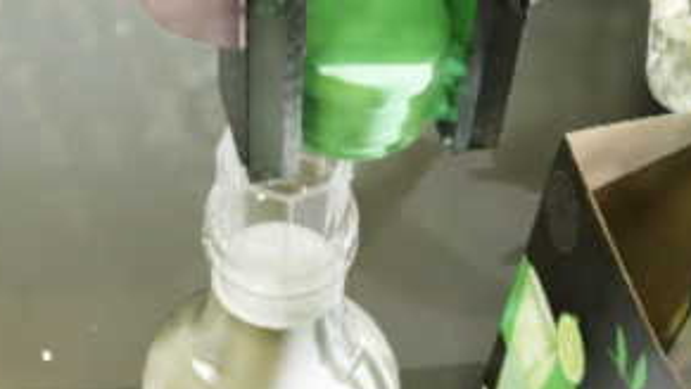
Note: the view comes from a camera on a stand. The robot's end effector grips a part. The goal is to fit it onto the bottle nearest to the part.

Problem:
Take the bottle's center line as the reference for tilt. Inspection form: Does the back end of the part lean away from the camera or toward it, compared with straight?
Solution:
The back end leans 7° toward the camera.
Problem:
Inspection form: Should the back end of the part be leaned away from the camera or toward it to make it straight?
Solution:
The back end should be leaned 7° away from the camera.
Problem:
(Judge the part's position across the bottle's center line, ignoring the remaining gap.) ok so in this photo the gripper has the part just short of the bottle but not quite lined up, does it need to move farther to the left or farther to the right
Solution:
farther to the left
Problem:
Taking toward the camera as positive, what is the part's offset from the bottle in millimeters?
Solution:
-8.2 mm
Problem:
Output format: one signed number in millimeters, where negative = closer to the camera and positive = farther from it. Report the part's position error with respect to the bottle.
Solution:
8.2
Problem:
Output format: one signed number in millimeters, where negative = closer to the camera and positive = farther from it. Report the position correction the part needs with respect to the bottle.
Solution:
-8.2
